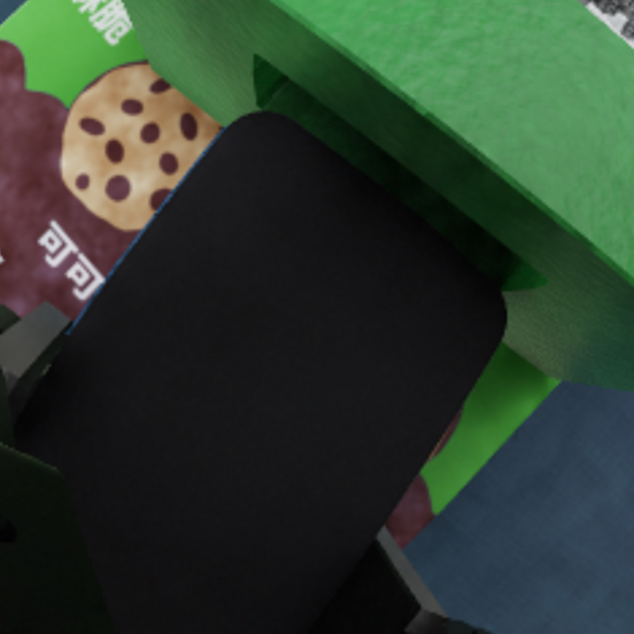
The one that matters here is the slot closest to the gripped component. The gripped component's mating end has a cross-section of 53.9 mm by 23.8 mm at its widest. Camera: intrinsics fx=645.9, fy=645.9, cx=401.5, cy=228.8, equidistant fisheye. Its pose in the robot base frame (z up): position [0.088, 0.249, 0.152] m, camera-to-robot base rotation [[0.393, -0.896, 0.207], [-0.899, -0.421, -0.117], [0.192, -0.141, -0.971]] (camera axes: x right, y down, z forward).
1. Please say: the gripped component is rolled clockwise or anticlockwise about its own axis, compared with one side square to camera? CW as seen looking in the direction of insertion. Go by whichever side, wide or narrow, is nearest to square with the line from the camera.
Clockwise

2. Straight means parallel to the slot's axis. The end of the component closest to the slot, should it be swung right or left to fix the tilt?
It should be swung right.

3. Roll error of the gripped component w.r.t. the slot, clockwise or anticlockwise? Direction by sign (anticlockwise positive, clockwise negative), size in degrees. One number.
-13

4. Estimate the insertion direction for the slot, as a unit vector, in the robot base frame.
[0.97, -0.22, 0.00]

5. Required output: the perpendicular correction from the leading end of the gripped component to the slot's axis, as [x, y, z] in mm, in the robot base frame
[0.1, 0.5, 3.4]

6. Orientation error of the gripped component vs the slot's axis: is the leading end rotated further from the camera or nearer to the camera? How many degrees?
Further, 1 degree

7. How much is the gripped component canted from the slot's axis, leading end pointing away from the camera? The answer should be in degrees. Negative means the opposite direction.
1

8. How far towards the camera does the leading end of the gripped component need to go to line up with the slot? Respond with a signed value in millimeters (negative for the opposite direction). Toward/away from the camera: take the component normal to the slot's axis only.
3

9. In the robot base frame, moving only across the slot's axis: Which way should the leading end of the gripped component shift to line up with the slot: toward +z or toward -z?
+z

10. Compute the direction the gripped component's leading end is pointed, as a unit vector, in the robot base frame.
[0.98, -0.18, -0.02]

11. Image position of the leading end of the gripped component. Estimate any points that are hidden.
(379, 202)

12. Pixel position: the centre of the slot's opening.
(389, 184)

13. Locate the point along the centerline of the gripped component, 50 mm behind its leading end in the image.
(199, 463)

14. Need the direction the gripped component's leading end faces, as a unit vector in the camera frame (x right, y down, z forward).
[0.55, -0.80, 0.24]

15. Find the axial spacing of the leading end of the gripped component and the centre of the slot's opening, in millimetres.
2 mm

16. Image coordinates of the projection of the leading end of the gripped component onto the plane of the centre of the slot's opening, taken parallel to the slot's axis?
(387, 191)

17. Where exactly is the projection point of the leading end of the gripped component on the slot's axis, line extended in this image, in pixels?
(380, 196)
